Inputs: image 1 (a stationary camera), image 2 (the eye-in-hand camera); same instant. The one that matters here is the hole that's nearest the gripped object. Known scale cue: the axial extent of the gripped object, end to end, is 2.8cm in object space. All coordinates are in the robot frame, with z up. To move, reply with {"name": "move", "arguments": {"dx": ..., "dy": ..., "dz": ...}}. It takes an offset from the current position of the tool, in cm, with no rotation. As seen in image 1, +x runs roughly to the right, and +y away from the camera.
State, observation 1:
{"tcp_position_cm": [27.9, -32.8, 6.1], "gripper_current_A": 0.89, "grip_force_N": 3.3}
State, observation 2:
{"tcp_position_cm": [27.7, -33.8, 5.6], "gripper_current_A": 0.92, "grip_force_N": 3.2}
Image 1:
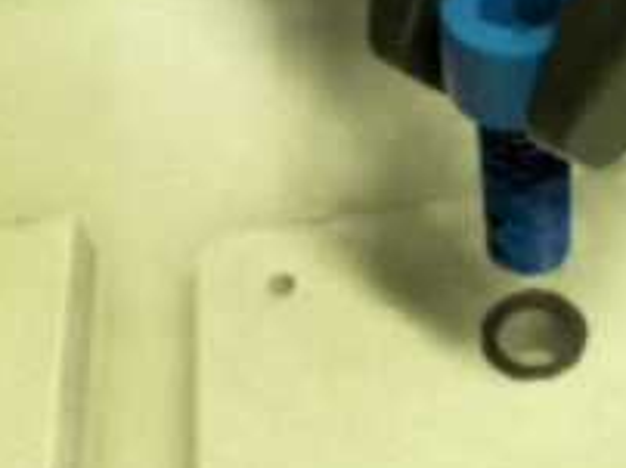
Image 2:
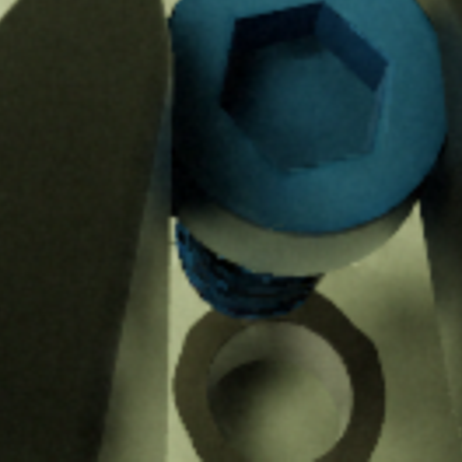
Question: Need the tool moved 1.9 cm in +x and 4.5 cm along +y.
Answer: {"name": "move", "arguments": {"dx": 1.9, "dy": 4.5, "dz": 0.0}}

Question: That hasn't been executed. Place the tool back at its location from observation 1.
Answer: {"name": "move", "arguments": {"dx": 0.2, "dy": 1.0, "dz": 0.5}}
